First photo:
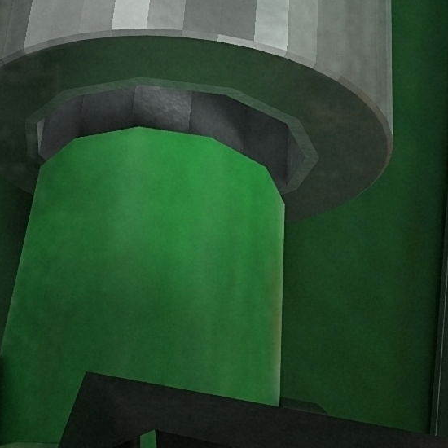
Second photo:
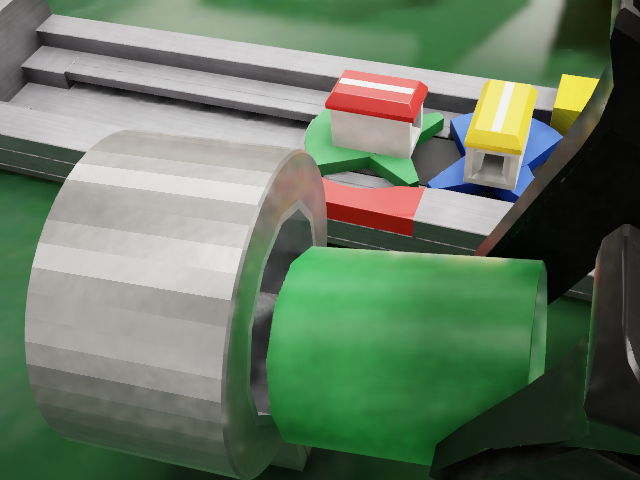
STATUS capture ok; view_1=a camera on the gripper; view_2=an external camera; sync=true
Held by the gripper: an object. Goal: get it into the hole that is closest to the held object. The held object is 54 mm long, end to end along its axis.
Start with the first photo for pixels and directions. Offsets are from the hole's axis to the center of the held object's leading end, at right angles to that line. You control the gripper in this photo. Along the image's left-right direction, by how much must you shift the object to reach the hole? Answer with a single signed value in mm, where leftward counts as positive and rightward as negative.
-0.7 mm

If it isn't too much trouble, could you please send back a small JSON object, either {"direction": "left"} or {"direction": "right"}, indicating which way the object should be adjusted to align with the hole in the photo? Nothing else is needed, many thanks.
{"direction": "right"}

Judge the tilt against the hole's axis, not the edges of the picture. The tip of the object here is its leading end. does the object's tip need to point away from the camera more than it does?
no

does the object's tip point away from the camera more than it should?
yes

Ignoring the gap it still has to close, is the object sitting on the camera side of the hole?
No

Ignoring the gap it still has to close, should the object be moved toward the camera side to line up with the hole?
Yes

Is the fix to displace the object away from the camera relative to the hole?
No
